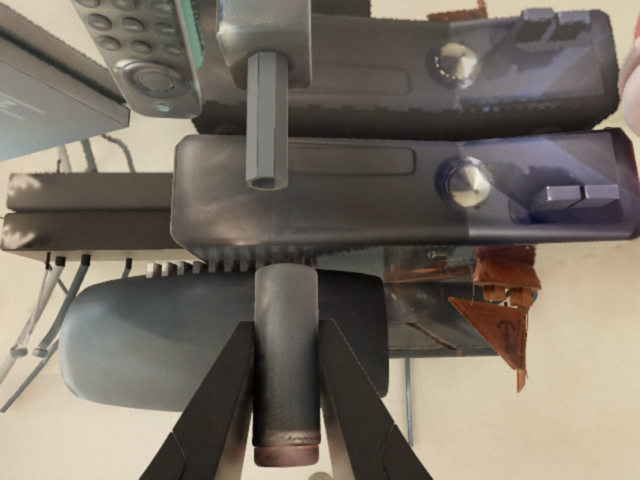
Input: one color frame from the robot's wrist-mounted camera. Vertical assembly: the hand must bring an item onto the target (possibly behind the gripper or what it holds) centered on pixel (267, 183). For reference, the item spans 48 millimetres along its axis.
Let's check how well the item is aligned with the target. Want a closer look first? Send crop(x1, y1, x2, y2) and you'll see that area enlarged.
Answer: crop(100, 110, 470, 480)
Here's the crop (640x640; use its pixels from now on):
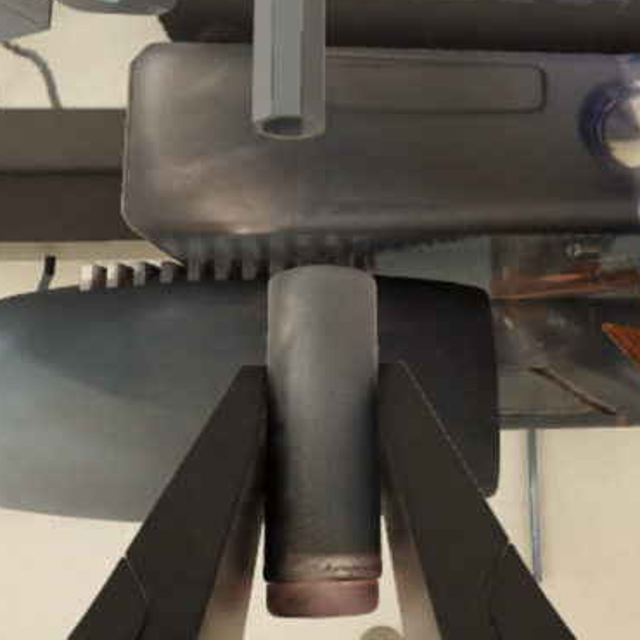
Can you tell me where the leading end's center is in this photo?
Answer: x=322, y=284
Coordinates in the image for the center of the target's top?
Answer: x=289, y=127
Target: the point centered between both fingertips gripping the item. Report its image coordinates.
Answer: x=332, y=372
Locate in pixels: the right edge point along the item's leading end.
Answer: x=375, y=284
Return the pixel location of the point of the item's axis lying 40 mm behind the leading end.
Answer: x=322, y=556
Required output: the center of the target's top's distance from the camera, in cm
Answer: 13.2 cm
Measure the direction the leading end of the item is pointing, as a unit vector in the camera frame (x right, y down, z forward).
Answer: [-0.03, -0.91, 0.42]
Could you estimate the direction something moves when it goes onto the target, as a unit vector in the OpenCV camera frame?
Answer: [-0.02, -0.98, 0.21]
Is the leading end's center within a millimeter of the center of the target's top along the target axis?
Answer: no
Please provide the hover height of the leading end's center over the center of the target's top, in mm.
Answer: 27.4 mm
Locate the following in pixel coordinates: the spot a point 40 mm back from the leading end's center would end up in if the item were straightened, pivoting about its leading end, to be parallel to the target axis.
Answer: x=323, y=550
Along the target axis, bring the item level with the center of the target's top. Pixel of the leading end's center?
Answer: x=322, y=122
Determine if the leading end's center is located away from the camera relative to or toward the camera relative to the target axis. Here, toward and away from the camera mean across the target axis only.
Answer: toward
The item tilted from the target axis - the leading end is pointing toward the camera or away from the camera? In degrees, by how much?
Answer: away, 13°
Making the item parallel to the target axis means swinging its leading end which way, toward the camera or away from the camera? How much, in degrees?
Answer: toward, 13°
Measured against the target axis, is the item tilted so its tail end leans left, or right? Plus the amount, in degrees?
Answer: 0°
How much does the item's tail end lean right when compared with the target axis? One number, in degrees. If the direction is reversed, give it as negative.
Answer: 0
